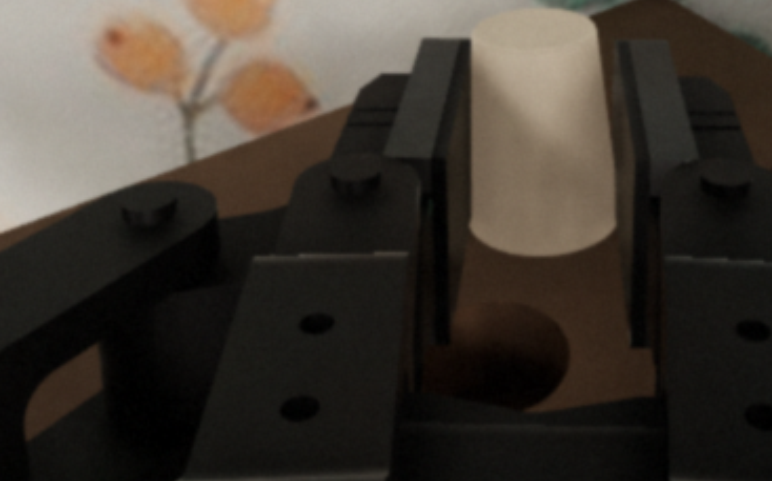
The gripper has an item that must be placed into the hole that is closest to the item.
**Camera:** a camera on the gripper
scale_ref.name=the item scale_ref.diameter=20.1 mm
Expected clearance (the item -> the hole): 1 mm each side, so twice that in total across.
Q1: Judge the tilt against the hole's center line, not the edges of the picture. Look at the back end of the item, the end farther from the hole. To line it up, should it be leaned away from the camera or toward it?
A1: Toward it
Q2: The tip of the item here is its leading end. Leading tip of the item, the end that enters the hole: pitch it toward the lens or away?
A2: Away
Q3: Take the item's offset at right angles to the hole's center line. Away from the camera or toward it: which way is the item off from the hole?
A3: toward
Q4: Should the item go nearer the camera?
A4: No
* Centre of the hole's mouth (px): (493, 355)
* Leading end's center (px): (544, 217)
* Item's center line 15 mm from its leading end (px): (538, 113)
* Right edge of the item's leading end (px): (619, 212)
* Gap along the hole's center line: 26.1 mm
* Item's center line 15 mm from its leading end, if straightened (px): (539, 122)
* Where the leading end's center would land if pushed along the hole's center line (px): (551, 366)
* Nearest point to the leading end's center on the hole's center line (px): (481, 207)
